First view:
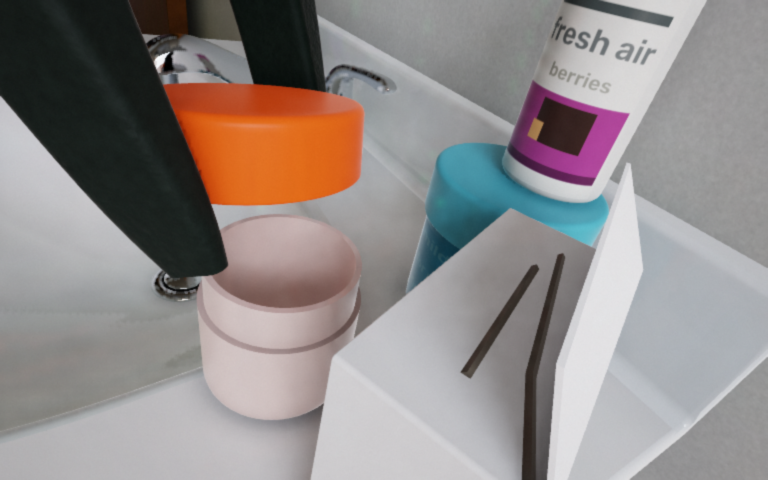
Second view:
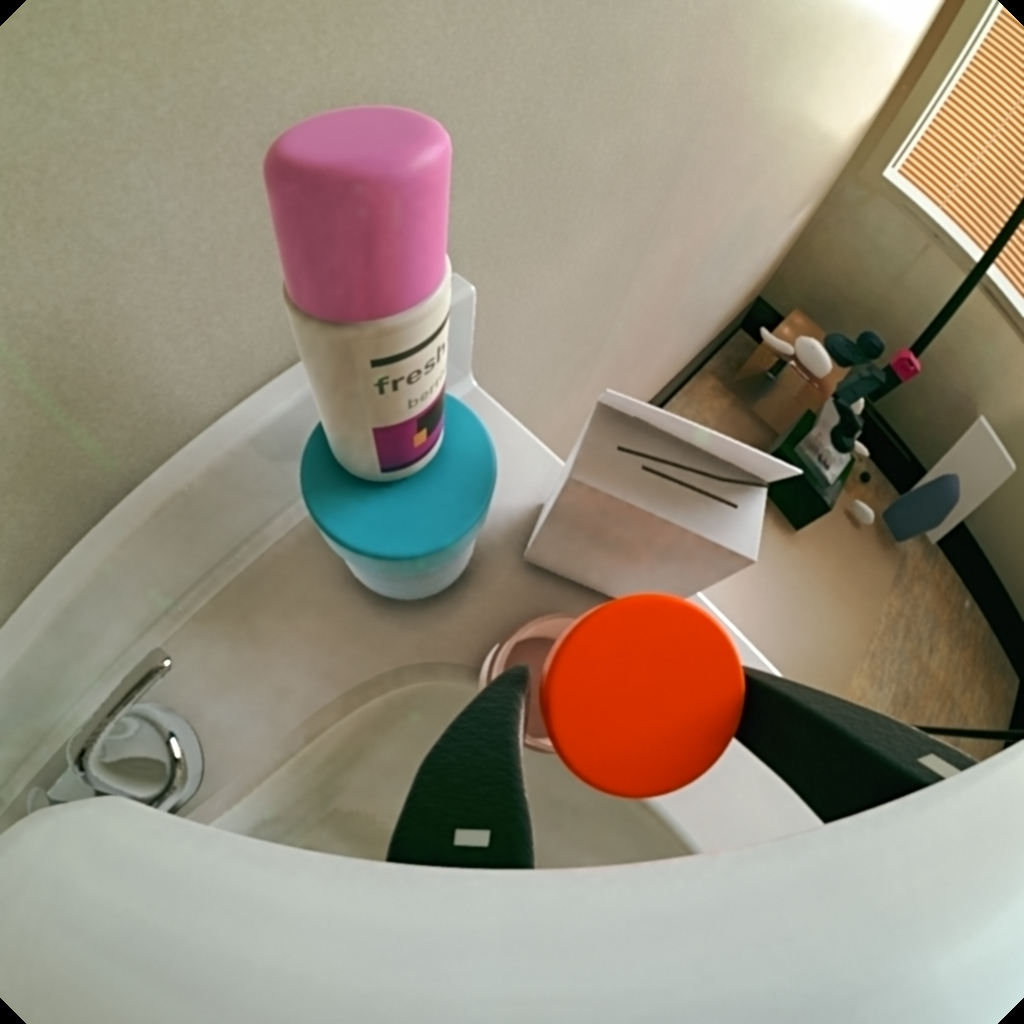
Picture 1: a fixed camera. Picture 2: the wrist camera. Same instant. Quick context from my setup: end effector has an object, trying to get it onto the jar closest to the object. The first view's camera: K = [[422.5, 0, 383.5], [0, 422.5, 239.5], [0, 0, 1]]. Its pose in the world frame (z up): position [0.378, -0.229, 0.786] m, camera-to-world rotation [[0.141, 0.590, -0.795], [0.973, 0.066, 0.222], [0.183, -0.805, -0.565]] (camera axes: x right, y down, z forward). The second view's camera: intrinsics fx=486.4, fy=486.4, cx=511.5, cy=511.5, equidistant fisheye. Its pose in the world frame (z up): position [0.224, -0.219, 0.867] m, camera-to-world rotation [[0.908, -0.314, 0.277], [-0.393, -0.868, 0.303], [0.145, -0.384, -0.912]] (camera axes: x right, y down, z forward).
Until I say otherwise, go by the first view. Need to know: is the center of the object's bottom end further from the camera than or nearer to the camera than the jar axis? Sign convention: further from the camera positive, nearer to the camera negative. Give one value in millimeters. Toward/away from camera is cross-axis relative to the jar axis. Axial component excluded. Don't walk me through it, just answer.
-7.3

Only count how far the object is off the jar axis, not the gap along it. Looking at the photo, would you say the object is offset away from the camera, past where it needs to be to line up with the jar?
No

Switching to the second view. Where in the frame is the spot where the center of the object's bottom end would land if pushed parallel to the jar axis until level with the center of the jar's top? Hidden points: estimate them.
x=596, y=696

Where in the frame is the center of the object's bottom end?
x=634, y=692

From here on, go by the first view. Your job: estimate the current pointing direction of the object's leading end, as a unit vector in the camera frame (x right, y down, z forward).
[-0.08, 0.90, 0.43]

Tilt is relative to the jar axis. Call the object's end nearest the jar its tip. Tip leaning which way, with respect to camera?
Toward the camera.

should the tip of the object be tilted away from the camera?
yes

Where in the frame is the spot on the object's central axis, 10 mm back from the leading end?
x=252, y=128

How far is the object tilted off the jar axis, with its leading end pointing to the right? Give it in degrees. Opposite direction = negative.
+4

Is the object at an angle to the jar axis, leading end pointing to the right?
Yes

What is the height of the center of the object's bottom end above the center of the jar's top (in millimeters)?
34.8

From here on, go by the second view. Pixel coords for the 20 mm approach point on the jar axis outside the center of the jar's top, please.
x=583, y=678

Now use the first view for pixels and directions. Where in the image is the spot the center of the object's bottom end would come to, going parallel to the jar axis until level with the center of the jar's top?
x=253, y=270

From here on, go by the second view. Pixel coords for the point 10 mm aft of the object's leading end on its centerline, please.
x=643, y=695

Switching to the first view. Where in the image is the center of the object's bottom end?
x=254, y=167

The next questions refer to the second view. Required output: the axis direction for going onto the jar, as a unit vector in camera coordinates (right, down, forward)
[-0.15, 0.38, 0.91]

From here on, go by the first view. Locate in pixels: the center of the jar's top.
x=285, y=256

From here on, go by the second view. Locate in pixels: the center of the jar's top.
x=567, y=682

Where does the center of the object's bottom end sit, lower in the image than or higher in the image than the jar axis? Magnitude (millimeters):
6.5 mm lower

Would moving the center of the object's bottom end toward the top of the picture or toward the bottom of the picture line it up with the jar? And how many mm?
6.5 mm up

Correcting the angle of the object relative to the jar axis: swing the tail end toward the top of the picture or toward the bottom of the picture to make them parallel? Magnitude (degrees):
7° up

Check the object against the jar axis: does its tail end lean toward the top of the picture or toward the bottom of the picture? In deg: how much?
7° down
